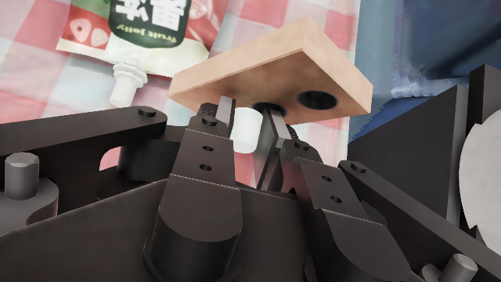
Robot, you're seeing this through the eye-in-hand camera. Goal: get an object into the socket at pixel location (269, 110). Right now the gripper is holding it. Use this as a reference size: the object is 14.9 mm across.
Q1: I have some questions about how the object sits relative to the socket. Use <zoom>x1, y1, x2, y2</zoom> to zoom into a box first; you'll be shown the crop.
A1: <zoom>180, 70, 310, 200</zoom>
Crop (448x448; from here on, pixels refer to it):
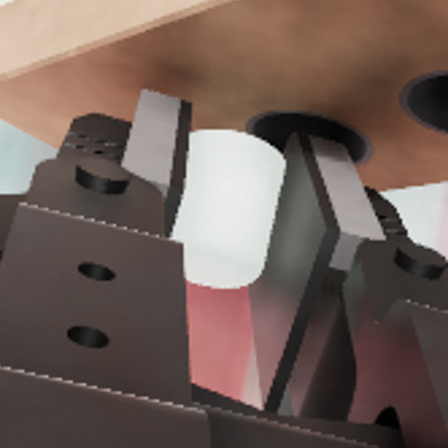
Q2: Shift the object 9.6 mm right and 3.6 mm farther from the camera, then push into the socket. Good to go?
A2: Not yet. Swing the object's back end 6 deg farther from the camera, pivoting on its leading end. Then make that move, and slide it straight in.
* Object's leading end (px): [231, 158]
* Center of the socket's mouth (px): [309, 140]
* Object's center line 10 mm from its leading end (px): [217, 225]
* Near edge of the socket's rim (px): [316, 116]
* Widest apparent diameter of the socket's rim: 117 px
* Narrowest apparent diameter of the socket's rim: 48 px
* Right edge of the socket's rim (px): [366, 153]
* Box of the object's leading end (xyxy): [176, 127, 287, 186]
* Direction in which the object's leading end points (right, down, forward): [0.18, -0.89, 0.42]
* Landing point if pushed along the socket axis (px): [241, 114]
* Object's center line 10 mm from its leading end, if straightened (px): [215, 228]
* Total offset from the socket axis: 10.3 mm
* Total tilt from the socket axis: 6 deg
